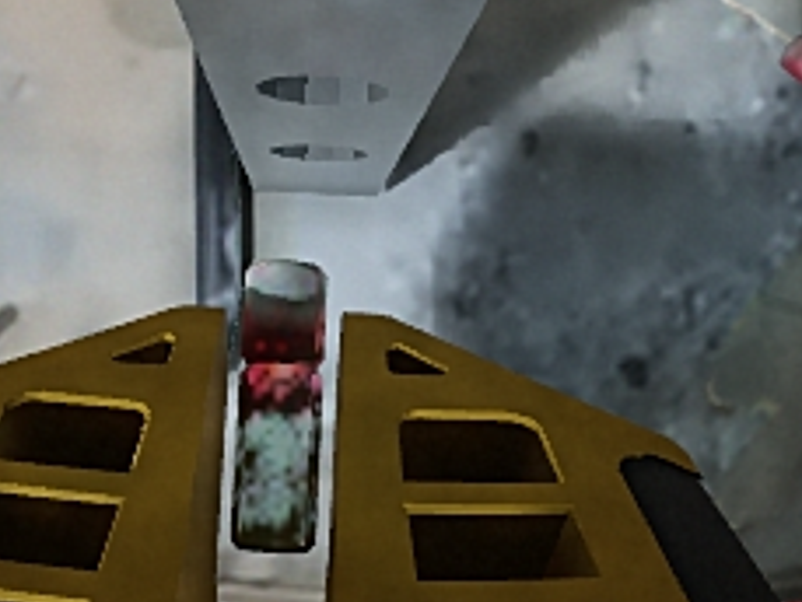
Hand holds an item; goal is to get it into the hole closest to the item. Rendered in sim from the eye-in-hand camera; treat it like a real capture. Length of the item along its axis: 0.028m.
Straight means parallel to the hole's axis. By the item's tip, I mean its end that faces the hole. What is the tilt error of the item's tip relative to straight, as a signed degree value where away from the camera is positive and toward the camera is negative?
+10°
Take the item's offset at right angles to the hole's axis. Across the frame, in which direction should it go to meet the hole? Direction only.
right
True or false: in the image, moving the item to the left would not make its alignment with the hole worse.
False
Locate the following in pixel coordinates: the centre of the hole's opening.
(322, 91)
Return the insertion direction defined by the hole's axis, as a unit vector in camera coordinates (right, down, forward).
[0.04, -0.97, 0.24]
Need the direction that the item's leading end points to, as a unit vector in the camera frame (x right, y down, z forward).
[0.04, -0.91, 0.41]
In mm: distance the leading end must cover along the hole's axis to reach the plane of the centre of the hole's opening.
18.8 mm
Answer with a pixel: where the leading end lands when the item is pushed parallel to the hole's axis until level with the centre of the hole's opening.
(296, 84)
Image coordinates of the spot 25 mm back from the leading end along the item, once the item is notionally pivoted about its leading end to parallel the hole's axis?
(275, 512)
